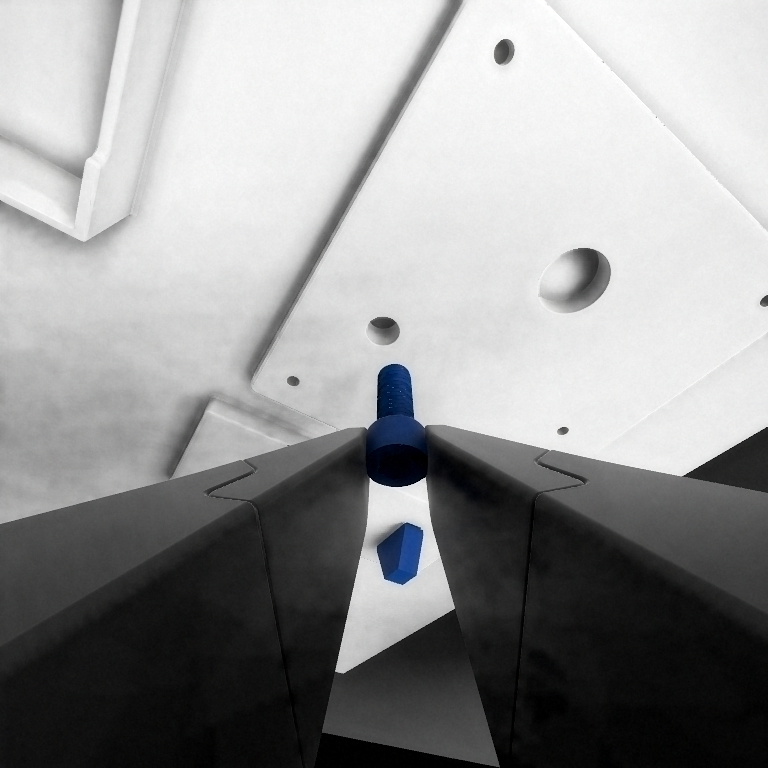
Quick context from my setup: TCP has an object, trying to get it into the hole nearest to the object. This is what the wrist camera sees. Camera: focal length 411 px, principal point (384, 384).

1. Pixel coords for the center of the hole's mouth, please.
(382, 331)

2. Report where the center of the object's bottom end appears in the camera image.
(394, 377)

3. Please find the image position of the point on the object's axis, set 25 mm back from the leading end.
(396, 455)

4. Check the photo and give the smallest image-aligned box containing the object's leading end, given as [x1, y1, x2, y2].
[377, 363, 410, 390]

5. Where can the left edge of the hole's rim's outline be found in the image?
(366, 331)

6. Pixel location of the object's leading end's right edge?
(411, 377)

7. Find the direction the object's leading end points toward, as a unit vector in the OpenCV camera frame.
[0.00, -0.62, 0.79]

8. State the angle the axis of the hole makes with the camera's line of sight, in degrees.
31.2°

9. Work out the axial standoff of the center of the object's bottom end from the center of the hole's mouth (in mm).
17.0 mm

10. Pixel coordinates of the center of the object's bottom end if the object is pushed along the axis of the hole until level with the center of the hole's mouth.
(393, 339)

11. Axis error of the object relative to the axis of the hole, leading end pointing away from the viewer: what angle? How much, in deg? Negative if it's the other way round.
0.4

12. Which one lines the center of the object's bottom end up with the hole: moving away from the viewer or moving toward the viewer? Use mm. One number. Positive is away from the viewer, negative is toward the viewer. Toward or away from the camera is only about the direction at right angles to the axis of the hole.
-2.5

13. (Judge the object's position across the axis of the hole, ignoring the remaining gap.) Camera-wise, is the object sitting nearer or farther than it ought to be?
farther

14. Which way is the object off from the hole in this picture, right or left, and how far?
Right, 2.9 mm

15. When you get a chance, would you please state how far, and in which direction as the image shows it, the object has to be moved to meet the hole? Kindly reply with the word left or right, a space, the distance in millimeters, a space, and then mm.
left 2.9 mm

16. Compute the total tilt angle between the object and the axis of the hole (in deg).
0.5°
